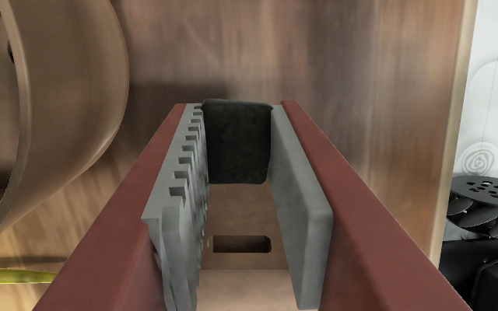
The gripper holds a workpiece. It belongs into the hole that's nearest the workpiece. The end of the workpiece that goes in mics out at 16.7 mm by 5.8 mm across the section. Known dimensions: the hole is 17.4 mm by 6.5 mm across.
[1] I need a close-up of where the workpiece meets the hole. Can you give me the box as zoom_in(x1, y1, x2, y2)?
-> zoom_in(120, 50, 370, 300)
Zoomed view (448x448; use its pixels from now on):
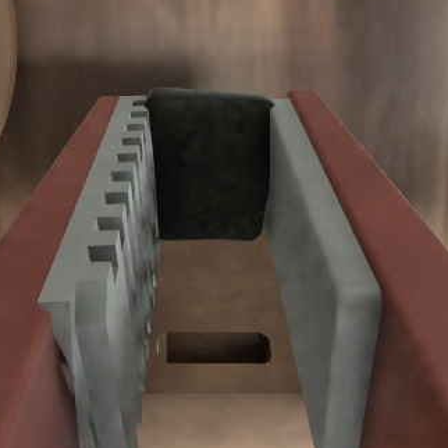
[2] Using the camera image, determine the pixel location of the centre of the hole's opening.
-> [214, 347]
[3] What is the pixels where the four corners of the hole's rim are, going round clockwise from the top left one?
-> [158, 332], [268, 332], [272, 363], [155, 363]
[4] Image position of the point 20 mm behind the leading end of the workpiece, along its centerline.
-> [213, 104]
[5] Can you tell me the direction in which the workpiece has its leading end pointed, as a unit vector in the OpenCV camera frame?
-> [-0.07, 0.89, 0.46]
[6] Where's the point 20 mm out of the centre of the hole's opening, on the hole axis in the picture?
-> [219, 238]
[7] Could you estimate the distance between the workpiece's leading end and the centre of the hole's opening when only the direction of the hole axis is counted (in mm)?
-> 17.2 mm
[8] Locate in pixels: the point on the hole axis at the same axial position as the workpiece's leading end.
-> [218, 255]
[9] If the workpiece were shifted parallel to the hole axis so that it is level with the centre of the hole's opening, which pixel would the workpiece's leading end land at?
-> [203, 327]
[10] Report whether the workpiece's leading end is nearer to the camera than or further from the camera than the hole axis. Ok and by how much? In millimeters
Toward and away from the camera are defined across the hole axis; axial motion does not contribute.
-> Further, 4.2 mm
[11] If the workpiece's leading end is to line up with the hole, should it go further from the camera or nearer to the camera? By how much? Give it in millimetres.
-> Nearer, 4.2 mm
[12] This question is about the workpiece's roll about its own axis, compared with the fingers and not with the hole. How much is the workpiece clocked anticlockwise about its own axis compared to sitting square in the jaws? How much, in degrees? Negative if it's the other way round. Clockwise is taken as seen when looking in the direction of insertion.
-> -1
